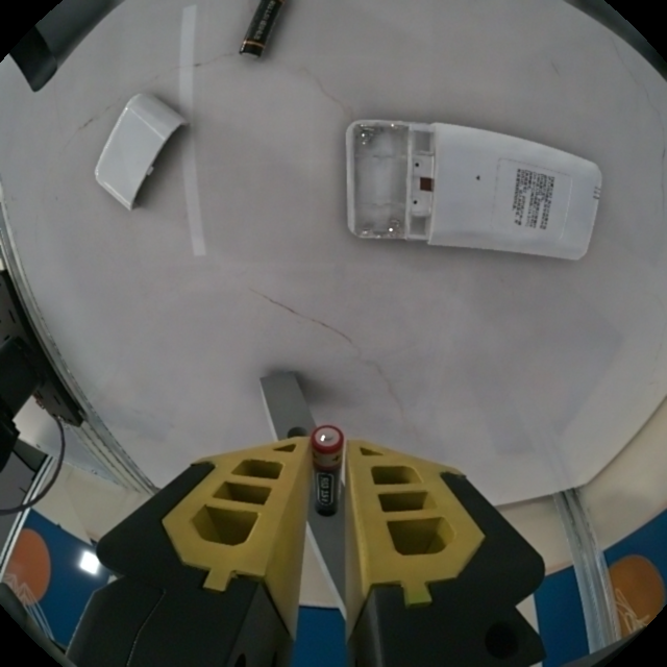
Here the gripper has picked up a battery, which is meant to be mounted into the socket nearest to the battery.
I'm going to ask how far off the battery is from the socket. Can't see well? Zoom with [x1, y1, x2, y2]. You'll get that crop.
[280, 450, 390, 560]
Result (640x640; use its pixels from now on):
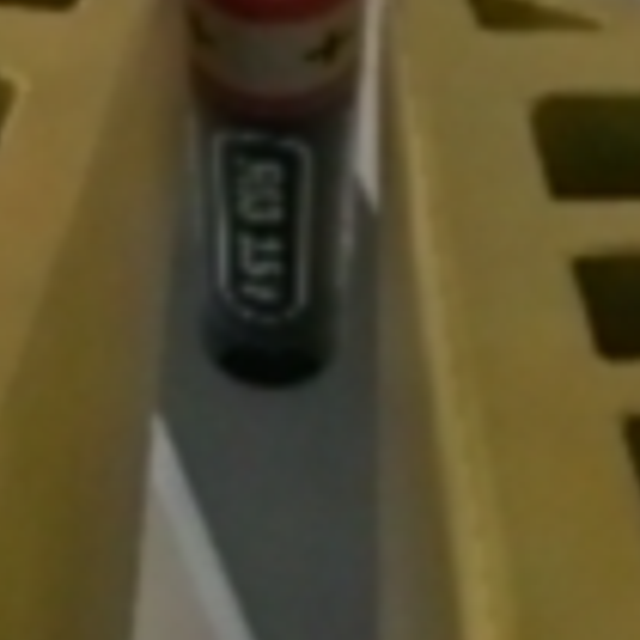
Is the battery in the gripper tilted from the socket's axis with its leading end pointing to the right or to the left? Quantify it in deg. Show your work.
Leading end at [274, 290]
30 mm back along its center line: [274, 63]
If it were straight, that would be at [284, 94]
The difference has a component of 11.9 px to the left
At about 17.59 px/mm, that's 11.9 / 17.59 = 0.7 mm
Its tail end leans asin(0.7 / 30) = 1° that way, so its leading end points to the right
Answer: 1° right
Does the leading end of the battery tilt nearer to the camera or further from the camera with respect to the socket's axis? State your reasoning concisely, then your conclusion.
If it were straight, the battery would be seen about 22° from end-on
It's seen about 26° from end-on
Its tail end leans 26 - 22 = 4° further from the camera, so its leading end points nearer to the camera
Answer: Nearer
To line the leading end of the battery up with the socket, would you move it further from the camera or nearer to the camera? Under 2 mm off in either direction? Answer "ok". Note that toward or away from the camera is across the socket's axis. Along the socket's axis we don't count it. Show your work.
Leading end at [274, 290], socket at [271, 324]
Gap along the axis ≈ 10.8 mm
Pushed straight in, it lands at [272, 341]
Its miss has a component of 17.6 px nearer to the camera
Scale that way ≈ 11.67 px/mm
Offset = 17.6 / 11.67 = 1.5 mm
Answer: ok
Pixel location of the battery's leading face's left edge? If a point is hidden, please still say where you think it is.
[202, 286]
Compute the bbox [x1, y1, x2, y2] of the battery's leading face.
[202, 229, 347, 353]
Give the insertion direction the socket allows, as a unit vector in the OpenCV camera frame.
[-0.04, 0.82, 0.58]
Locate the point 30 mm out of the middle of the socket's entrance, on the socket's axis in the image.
[280, 154]
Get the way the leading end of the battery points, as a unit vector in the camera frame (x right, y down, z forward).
[-0.02, 0.85, 0.52]
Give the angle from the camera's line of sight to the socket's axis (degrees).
21
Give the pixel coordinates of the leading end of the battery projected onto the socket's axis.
[274, 271]
